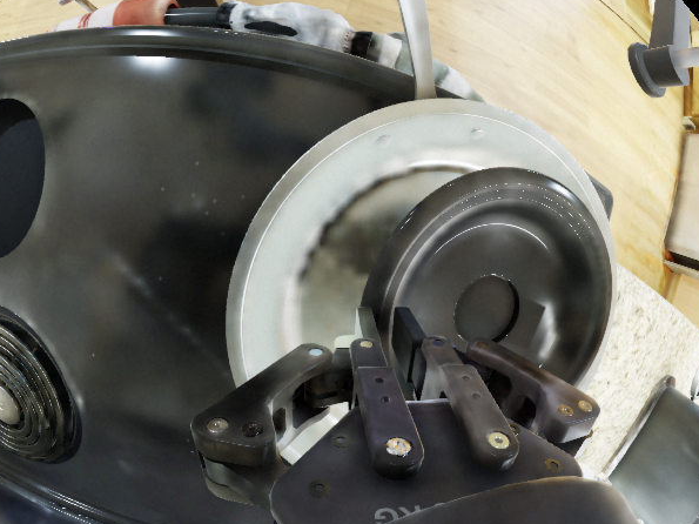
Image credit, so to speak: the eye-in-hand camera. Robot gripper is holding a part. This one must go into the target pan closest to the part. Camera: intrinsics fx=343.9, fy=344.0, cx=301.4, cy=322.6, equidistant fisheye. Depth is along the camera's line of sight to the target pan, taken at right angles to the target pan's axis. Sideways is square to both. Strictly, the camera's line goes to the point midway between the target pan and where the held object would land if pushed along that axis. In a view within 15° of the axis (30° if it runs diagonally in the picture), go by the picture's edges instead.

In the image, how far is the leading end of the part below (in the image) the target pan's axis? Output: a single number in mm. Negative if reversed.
-20.0
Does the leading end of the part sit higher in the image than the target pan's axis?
Yes
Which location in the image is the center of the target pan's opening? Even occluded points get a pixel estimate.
[466, 332]
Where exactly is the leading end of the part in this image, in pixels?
[484, 310]
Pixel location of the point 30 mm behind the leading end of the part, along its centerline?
[508, 327]
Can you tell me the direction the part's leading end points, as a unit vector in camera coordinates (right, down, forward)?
[-0.02, -0.37, 0.93]
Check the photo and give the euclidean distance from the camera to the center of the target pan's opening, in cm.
24.5 cm
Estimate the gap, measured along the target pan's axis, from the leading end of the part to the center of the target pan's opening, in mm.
7.4 mm
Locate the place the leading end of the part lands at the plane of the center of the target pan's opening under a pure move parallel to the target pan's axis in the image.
[479, 306]
